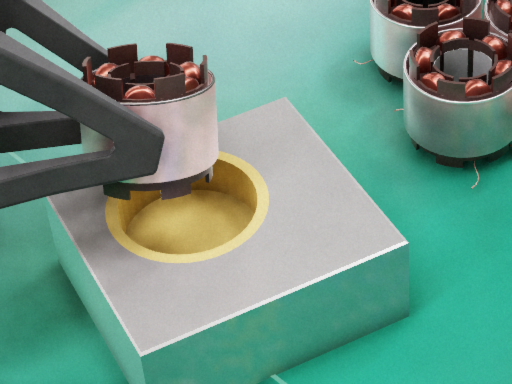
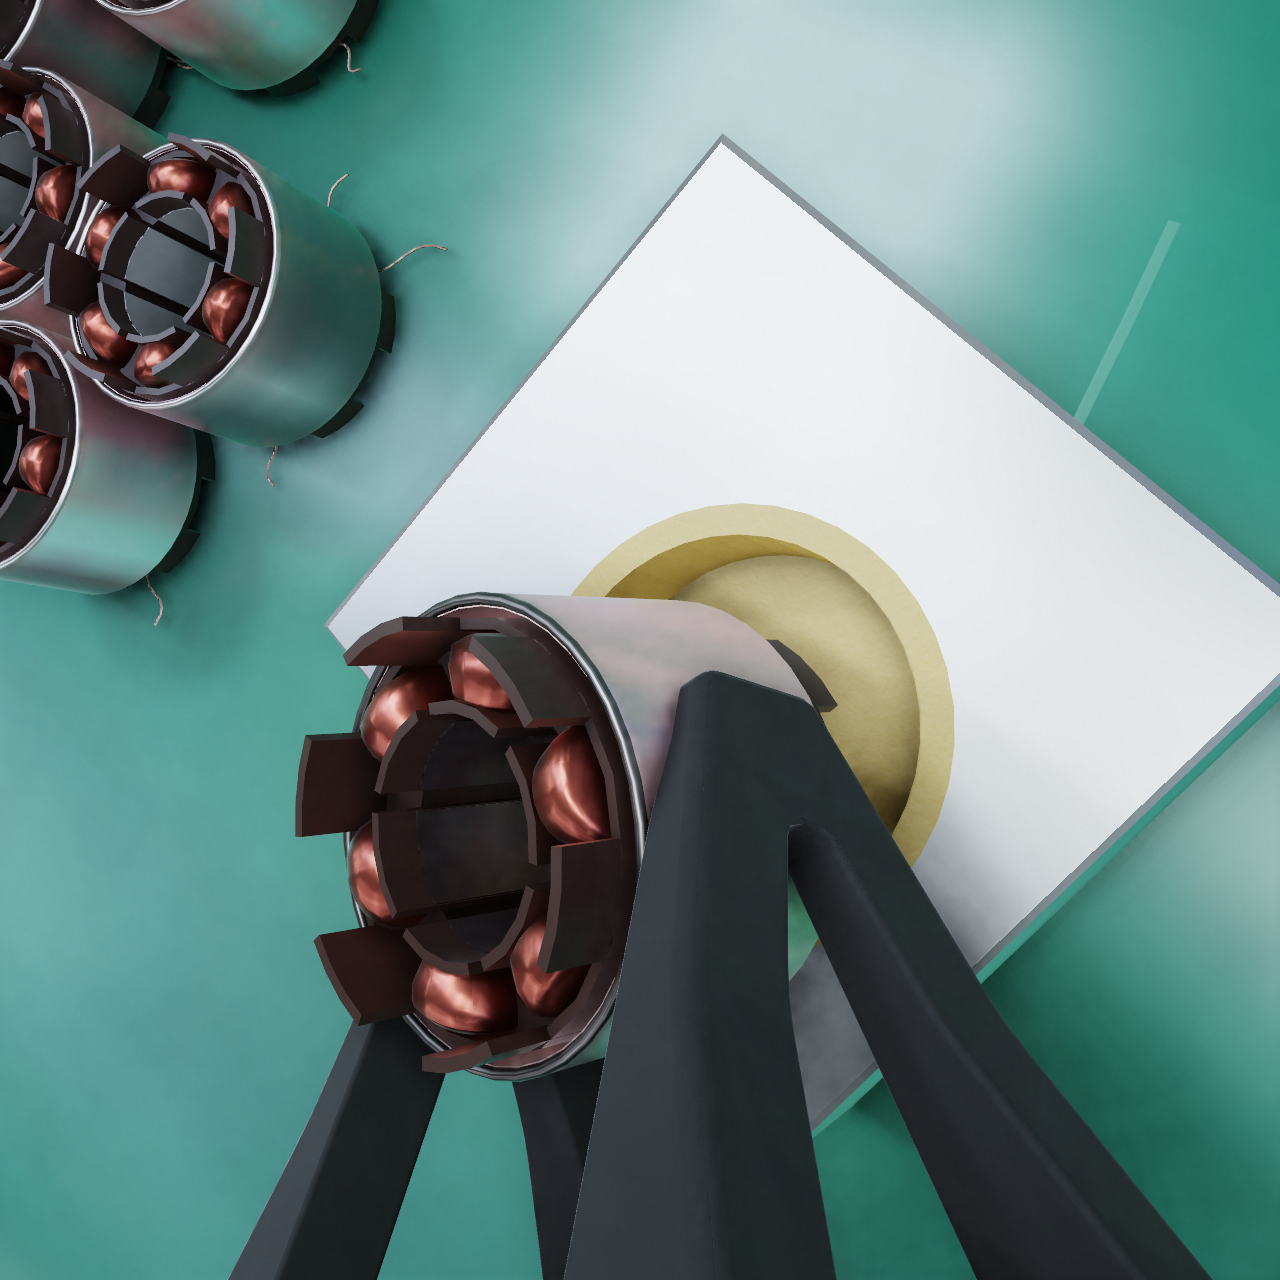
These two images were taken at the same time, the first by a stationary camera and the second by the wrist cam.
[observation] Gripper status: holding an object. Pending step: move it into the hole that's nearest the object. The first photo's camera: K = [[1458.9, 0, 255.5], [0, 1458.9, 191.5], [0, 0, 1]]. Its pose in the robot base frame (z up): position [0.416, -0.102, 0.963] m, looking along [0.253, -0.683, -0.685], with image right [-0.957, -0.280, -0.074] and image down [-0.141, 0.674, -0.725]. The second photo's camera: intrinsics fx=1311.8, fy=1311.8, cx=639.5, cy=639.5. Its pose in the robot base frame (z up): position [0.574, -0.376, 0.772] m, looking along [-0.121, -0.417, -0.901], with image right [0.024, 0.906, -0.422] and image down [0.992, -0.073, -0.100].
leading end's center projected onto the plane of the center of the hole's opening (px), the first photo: [157, 208]
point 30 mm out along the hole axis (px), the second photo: [619, 716]
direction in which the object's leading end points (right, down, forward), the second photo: [0.71, 0.01, 0.71]
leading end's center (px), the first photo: [152, 177]
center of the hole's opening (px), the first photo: [186, 203]
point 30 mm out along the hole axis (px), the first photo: [177, 137]
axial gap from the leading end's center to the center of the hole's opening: 14.5 mm
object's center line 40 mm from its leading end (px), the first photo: [145, 63]
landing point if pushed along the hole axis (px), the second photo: [760, 802]
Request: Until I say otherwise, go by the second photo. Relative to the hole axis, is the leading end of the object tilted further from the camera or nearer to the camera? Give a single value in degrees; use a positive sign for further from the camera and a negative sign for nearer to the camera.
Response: -20
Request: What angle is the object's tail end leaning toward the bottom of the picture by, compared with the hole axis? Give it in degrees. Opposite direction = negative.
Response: 5
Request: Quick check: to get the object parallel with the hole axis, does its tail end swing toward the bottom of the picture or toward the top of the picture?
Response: up
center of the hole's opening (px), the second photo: [725, 728]
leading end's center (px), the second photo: [716, 804]
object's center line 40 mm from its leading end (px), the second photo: [421, 839]
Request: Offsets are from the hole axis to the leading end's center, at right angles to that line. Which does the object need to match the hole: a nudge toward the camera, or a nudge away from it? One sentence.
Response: It needs a nudge away from the camera.
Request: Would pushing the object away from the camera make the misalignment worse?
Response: No
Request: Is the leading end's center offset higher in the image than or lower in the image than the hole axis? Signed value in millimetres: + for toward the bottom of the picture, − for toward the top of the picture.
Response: 8.9
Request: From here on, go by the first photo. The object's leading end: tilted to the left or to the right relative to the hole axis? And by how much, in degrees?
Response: left, 5°
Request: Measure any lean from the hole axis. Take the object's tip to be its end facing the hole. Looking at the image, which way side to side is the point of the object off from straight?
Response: Left
